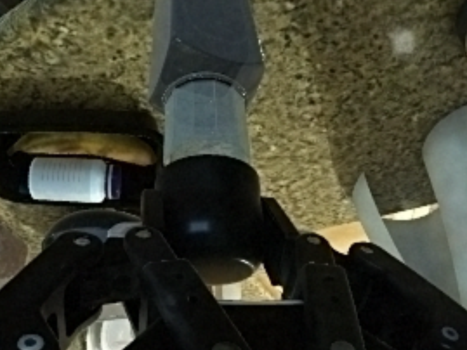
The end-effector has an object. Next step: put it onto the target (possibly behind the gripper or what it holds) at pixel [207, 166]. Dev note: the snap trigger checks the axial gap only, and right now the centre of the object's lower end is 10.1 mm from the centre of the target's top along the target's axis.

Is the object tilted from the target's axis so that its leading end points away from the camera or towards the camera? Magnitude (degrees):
3 degrees towards
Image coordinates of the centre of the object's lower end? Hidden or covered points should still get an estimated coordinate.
(207, 184)
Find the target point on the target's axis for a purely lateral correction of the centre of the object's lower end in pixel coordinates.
(207, 184)
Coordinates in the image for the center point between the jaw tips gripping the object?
(207, 212)
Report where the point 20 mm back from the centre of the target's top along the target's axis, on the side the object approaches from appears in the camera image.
(208, 203)
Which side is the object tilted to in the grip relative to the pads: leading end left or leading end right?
right
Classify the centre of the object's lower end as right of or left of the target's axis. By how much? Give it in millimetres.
0 mm
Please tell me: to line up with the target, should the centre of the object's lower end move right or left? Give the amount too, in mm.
0 mm
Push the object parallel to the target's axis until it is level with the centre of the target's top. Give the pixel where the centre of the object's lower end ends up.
(207, 165)
